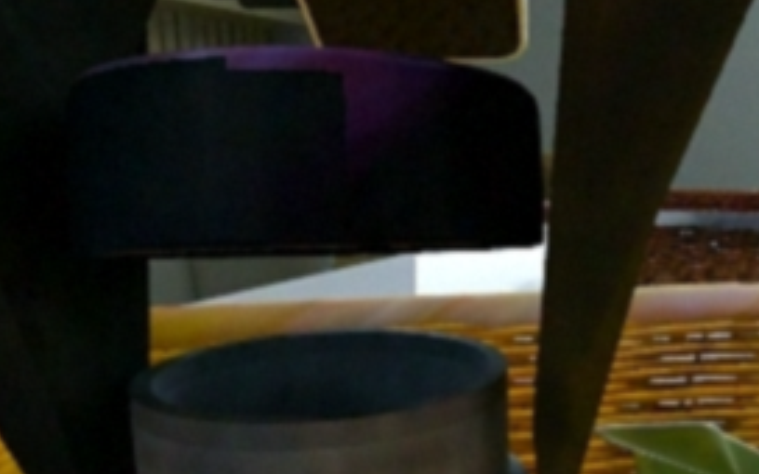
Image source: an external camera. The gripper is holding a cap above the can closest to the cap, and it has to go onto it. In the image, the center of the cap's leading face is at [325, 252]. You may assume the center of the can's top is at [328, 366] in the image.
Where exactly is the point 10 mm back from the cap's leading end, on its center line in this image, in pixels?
[321, 163]
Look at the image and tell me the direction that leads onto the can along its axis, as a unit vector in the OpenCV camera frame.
[0.00, 0.98, 0.19]
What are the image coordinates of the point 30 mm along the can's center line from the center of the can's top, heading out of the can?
[312, 88]
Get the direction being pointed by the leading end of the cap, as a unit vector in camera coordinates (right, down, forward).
[0.03, 1.00, 0.05]
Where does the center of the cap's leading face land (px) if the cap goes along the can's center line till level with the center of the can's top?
[331, 359]
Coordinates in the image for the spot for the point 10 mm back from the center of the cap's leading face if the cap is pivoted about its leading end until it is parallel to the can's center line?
[319, 162]
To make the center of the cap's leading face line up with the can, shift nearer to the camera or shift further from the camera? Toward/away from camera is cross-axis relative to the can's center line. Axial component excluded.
nearer
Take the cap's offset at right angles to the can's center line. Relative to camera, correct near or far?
Near
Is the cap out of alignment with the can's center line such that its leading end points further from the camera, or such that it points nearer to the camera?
nearer
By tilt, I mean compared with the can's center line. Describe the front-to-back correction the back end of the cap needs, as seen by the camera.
Leaning toward the camera
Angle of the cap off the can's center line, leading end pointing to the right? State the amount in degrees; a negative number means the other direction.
-1
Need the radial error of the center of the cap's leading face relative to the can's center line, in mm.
3.2
